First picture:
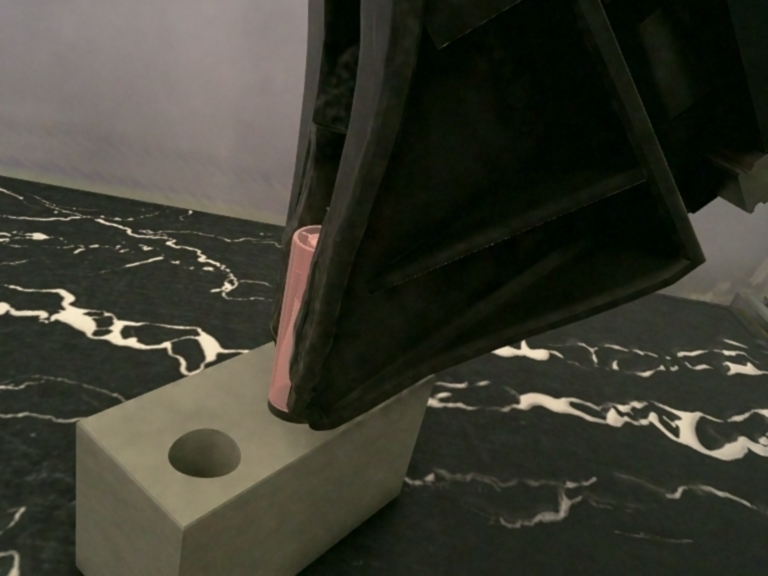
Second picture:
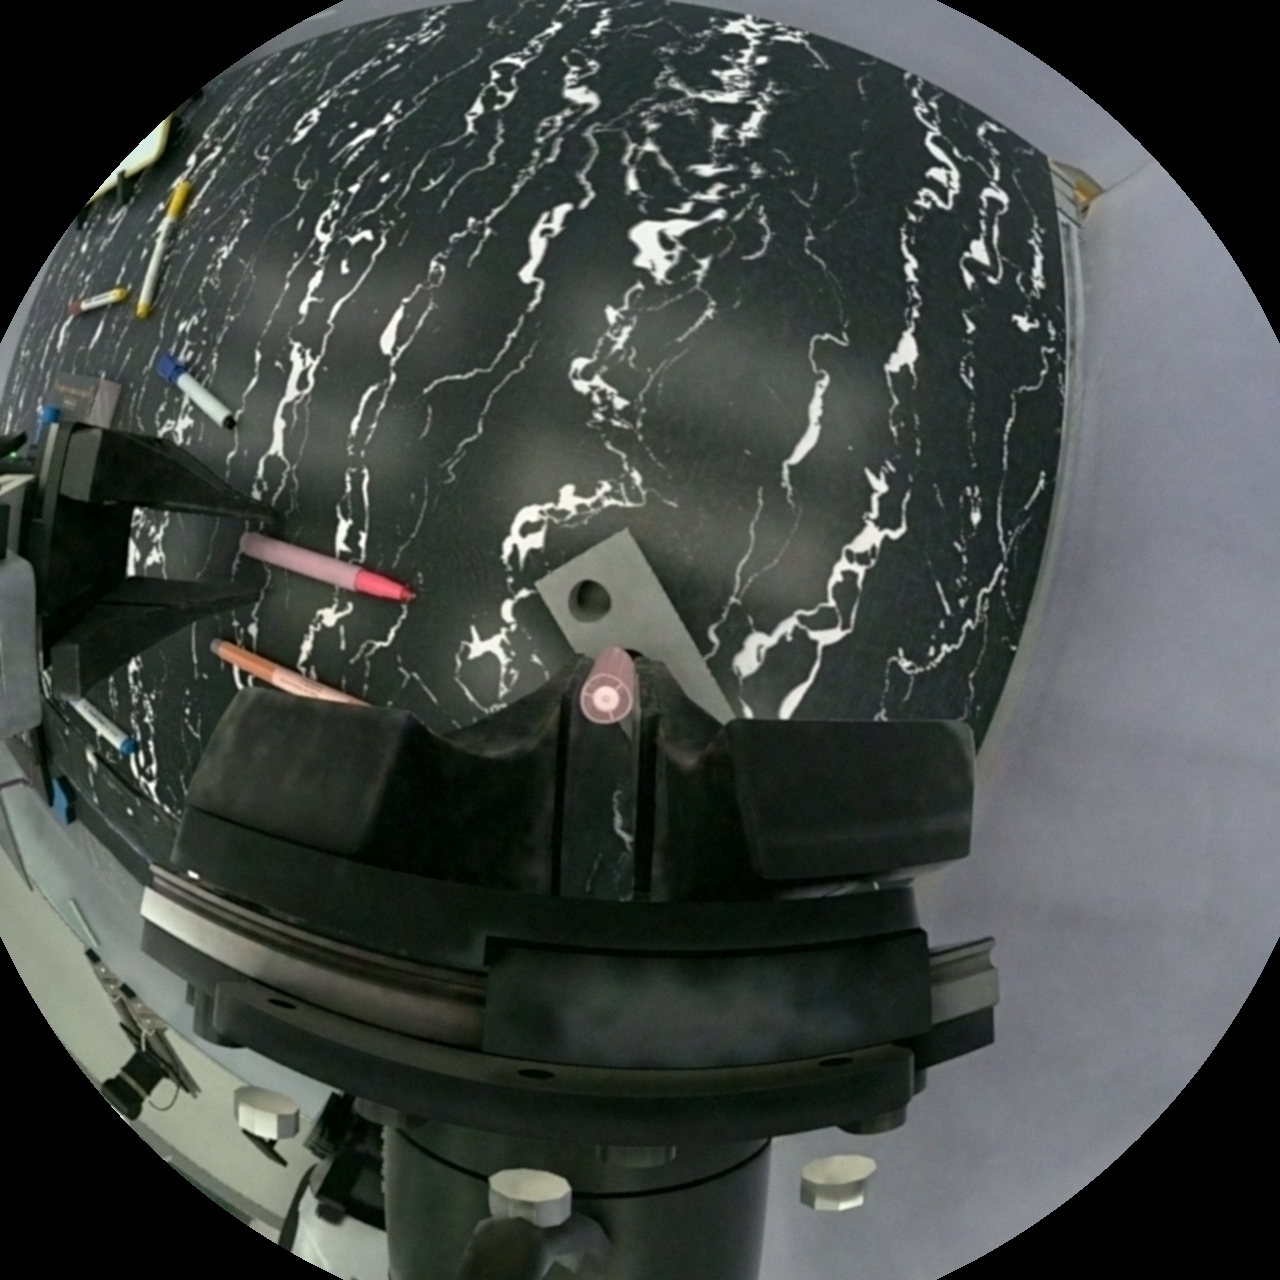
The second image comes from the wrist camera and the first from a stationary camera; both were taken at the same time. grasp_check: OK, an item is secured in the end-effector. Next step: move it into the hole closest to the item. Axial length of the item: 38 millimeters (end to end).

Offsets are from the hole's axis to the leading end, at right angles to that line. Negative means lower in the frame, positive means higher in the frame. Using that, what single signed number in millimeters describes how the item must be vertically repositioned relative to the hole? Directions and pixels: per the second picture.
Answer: -3.0 mm

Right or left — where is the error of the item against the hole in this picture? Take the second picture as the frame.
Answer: Left

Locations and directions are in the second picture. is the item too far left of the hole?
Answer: yes
